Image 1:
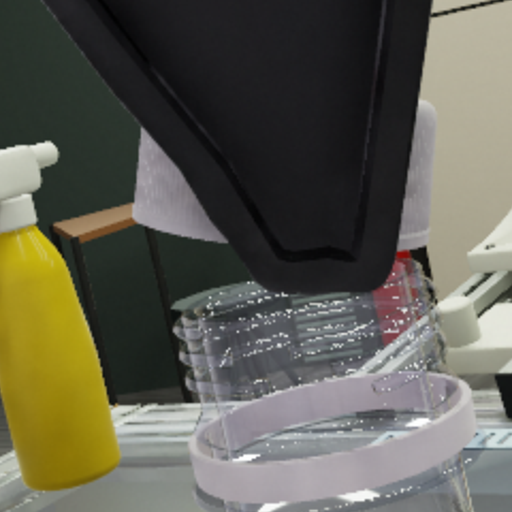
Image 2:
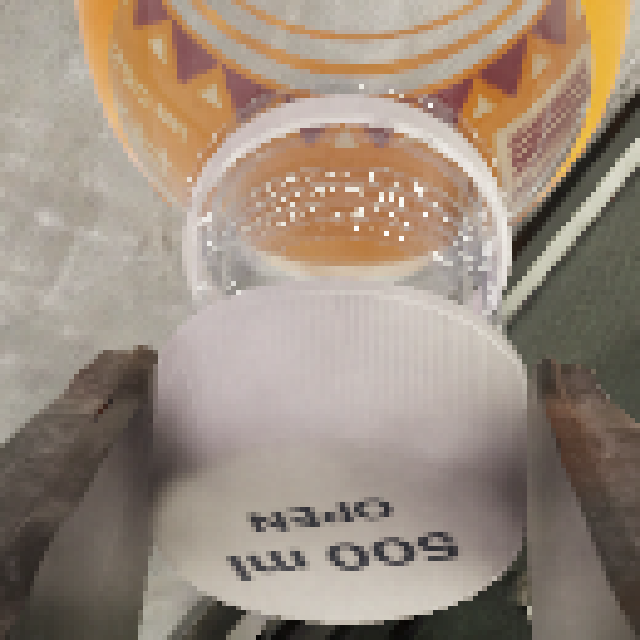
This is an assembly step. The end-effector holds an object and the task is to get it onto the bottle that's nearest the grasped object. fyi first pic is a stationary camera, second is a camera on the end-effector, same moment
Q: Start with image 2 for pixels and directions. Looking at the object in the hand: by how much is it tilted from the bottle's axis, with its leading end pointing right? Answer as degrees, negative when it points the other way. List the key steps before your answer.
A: Leading end at [340, 390]
10 mm back along its center line: [337, 496]
If it were straight, that would be at [338, 471]
The difference has a component of 0.2 px left
At about 12.91 px/mm, that's 0.2 / 12.91 = 0.0 mm
Its tail end leans asin(0.0 / 10) = 0° that way
Final answer: 0

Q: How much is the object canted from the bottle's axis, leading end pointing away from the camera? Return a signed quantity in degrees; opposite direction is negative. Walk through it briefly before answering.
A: If it were straight, the object would be seen about 38° from end-on
It's seen about 56° from end-on
Its tail end leans 56 - 38 = 18° farther from the camera, so its leading end points closer to the camera
Final answer: -18

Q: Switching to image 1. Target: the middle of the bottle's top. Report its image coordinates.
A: [295, 289]

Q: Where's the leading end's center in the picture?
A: [279, 227]

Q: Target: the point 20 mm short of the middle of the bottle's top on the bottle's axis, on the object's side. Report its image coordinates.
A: [253, 98]

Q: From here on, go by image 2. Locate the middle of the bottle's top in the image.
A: [340, 344]

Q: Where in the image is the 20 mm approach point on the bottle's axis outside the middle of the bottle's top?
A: [335, 504]

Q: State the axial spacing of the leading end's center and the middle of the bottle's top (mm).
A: 6.6 mm

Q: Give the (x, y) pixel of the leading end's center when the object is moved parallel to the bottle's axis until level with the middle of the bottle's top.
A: [341, 342]

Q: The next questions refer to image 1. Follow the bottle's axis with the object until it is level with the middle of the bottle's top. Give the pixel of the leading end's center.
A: [293, 289]
